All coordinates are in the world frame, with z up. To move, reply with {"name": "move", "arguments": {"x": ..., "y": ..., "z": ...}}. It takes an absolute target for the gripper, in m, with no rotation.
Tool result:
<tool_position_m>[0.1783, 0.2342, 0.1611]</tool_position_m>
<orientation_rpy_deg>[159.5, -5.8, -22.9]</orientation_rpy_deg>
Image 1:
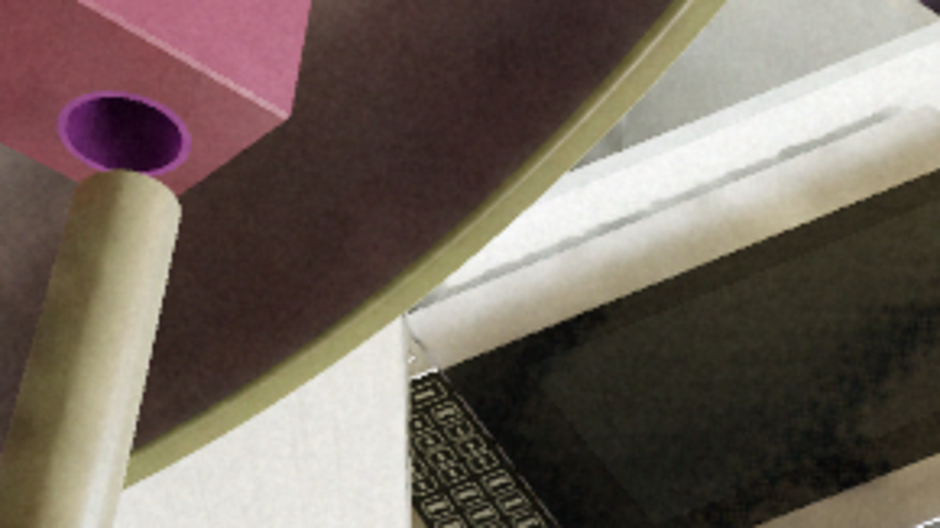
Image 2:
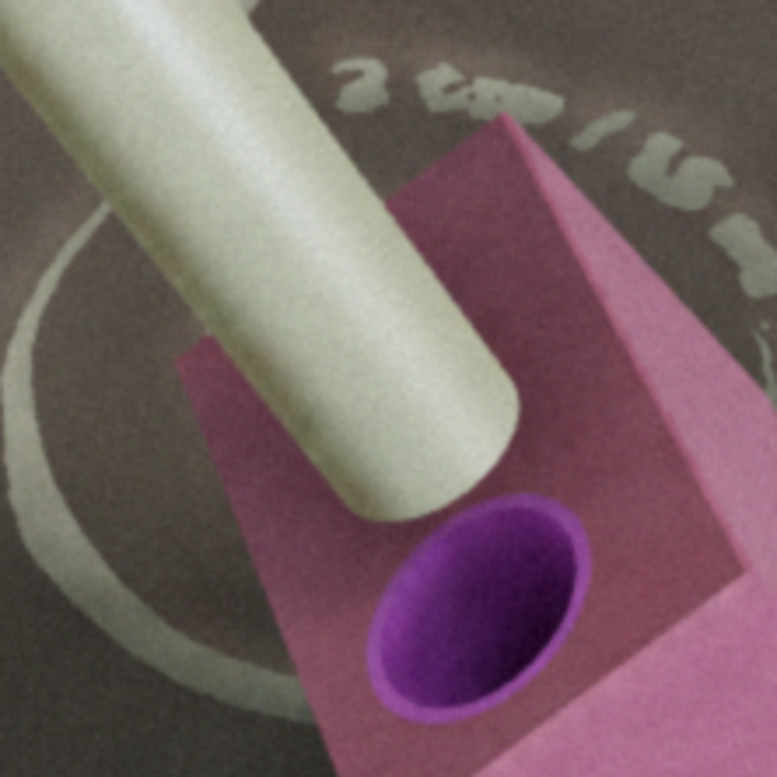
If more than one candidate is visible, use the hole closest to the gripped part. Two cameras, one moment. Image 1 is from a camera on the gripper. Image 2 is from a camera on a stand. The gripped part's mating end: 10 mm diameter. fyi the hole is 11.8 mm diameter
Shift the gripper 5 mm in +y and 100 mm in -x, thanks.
{"name": "move", "arguments": {"x": 0.0783, "y": 0.2392, "z": 0.1611}}
